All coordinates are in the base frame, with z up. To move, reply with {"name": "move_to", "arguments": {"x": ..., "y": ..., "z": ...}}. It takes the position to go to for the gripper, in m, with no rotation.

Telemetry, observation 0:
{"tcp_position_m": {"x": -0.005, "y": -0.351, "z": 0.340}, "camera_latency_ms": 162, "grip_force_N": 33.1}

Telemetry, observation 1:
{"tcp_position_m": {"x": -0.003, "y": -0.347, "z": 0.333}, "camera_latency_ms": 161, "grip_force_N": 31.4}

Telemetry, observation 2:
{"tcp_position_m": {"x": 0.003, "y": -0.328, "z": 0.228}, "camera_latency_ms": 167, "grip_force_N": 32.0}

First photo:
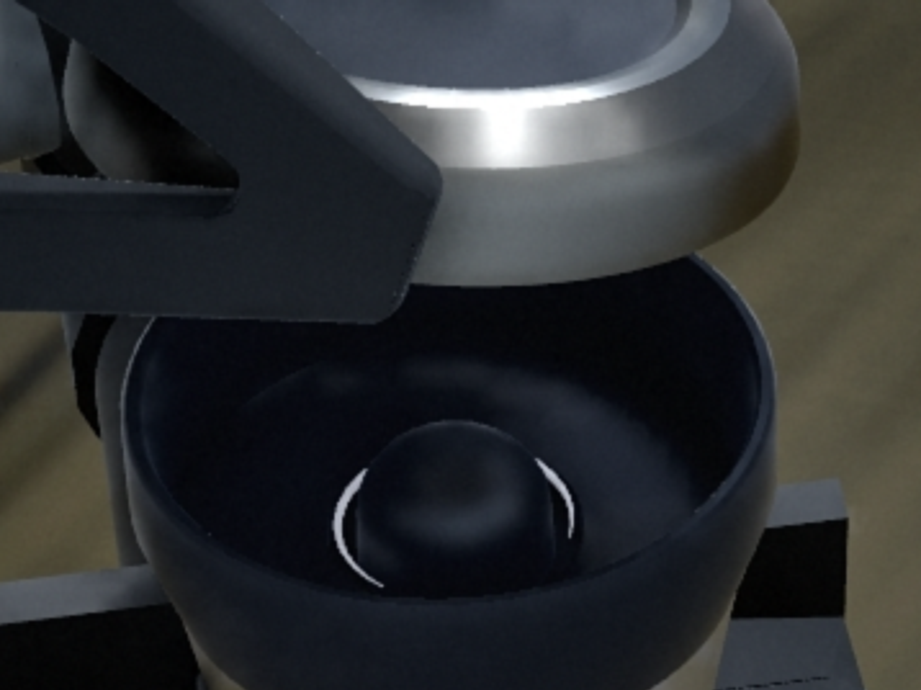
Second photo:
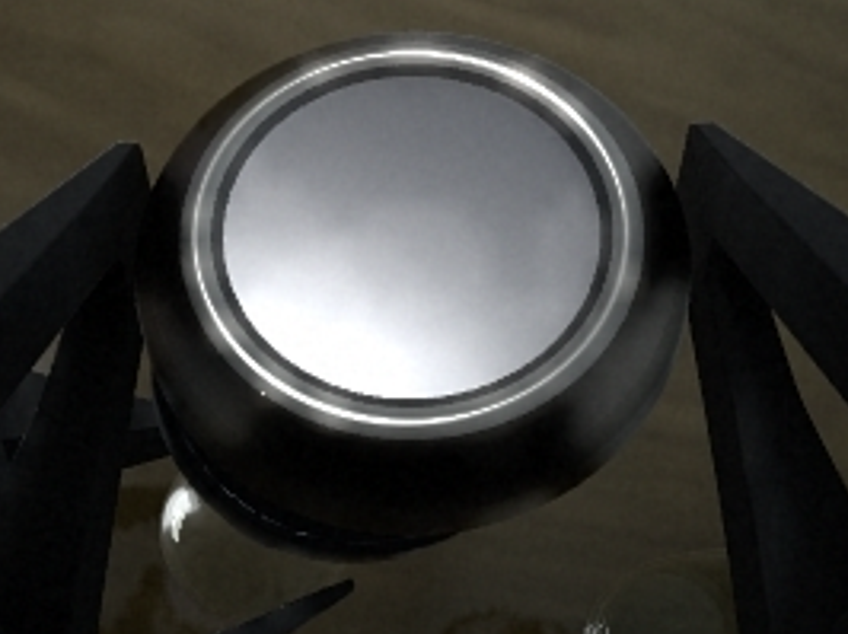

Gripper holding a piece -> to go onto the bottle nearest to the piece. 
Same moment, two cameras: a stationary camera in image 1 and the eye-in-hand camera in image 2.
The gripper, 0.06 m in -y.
{"name": "move_to", "arguments": {"x": 0.003, "y": -0.388, "z": 0.228}}
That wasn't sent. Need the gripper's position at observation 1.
{"x": -0.003, "y": -0.347, "z": 0.333}
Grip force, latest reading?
32.0 N
